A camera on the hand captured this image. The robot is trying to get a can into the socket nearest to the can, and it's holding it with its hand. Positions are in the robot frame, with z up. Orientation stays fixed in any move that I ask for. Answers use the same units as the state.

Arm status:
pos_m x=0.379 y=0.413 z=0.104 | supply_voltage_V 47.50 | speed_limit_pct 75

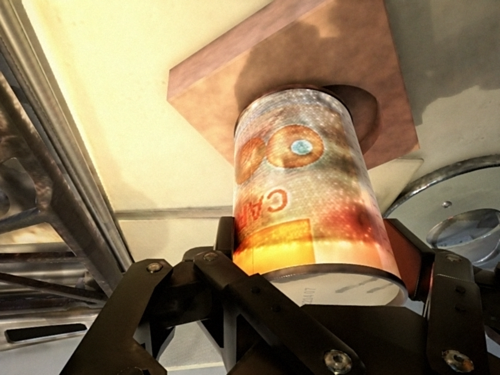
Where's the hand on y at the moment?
0.413
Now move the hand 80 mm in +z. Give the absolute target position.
x=0.379 y=0.413 z=0.184
